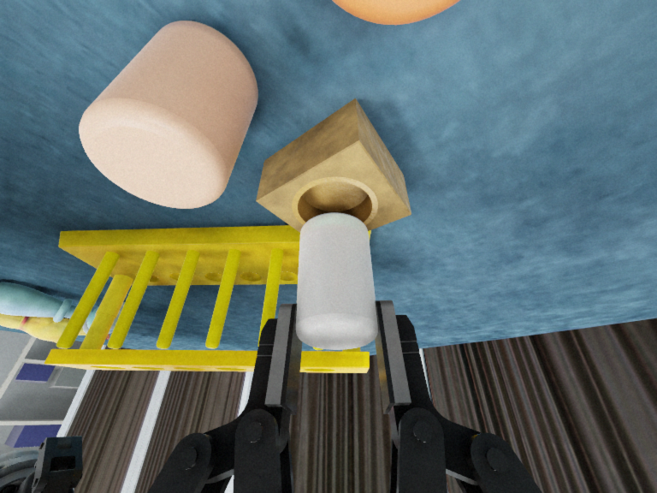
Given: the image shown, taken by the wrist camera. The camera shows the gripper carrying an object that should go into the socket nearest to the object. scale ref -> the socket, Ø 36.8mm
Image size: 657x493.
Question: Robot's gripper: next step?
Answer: Swing the object's back end 4° away from the viewer, pivoting on its leading end. Shift the object 0.015 m toward the viewer. Then guide it straight in.

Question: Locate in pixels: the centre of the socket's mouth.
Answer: (334, 209)

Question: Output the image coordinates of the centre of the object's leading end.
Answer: (334, 235)

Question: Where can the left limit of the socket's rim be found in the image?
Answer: (297, 209)

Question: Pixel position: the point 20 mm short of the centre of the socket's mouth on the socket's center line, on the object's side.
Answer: (335, 243)

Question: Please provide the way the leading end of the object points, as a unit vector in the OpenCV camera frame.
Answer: [0.01, -0.80, 0.60]

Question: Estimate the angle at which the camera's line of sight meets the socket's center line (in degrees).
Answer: 50

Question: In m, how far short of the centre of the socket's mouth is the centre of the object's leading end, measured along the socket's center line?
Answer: 0.005 m

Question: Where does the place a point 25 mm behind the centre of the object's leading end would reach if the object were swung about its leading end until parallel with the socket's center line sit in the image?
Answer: (334, 278)

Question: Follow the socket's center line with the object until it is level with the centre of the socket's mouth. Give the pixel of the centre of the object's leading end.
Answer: (334, 227)
